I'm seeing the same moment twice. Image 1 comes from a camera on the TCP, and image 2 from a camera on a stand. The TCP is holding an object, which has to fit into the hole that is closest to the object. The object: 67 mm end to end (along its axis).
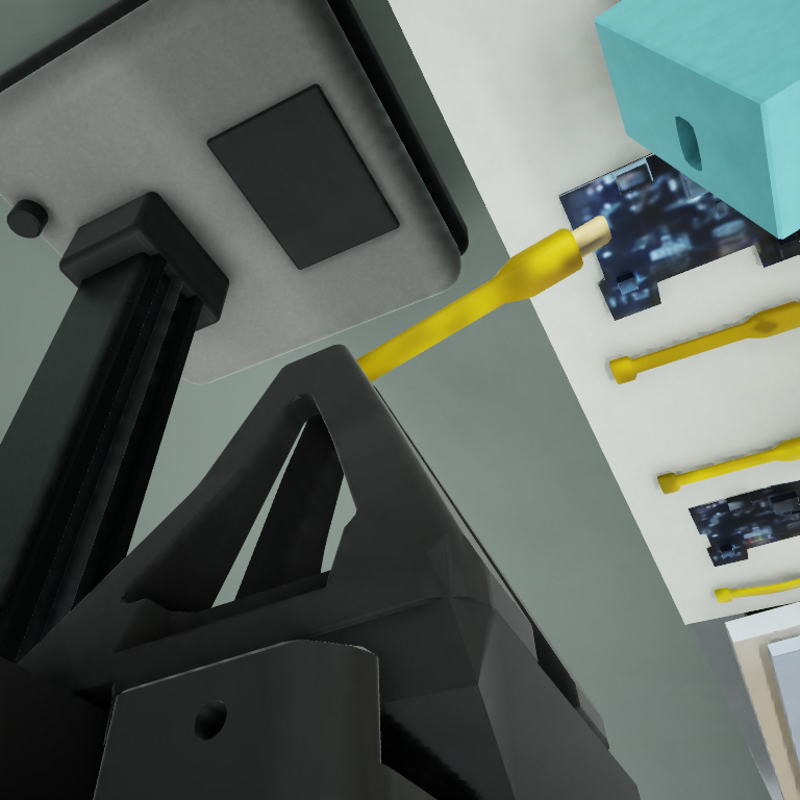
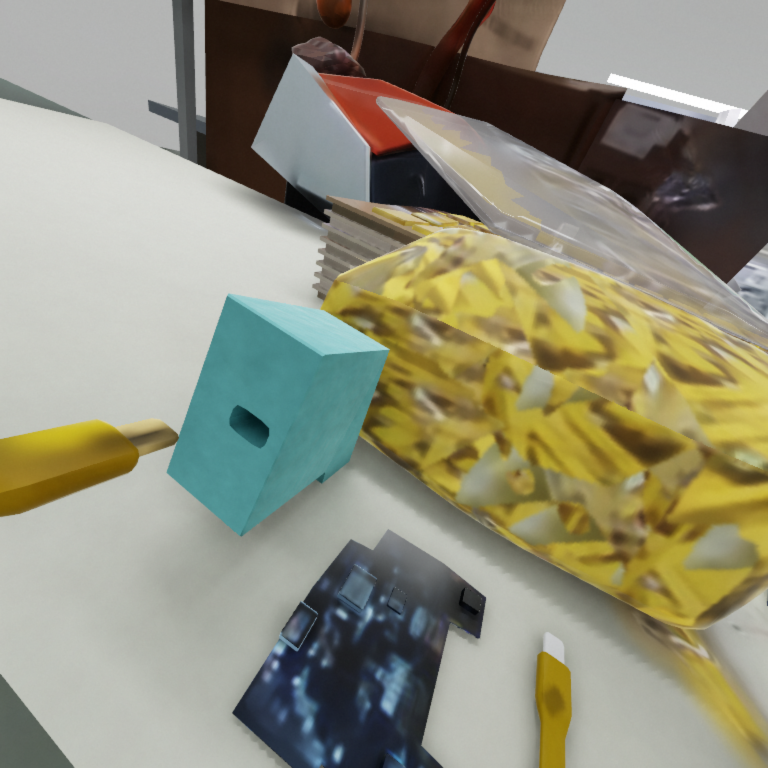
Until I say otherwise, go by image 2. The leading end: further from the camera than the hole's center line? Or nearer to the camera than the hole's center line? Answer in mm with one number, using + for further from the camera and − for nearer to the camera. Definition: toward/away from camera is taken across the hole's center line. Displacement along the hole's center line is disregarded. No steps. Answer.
-6
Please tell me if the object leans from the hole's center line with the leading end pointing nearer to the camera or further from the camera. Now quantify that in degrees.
1° nearer
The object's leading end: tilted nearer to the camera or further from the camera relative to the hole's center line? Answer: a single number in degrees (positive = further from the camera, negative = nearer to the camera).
-1
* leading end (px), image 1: (607, 227)
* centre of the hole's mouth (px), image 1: (688, 144)
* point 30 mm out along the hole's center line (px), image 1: (555, 227)
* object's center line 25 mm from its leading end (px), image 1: (493, 294)
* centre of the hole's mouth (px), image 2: (248, 426)
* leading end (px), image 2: (167, 430)
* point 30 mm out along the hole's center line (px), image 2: (101, 477)
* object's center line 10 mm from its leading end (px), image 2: (94, 451)
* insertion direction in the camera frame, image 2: [0.33, -0.13, 0.94]
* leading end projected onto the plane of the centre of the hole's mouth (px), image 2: (262, 404)
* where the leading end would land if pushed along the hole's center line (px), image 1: (711, 162)
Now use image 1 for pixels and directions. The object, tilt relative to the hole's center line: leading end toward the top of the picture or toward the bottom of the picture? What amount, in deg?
1° down
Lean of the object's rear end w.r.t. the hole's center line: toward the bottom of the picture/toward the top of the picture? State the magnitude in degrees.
1° up
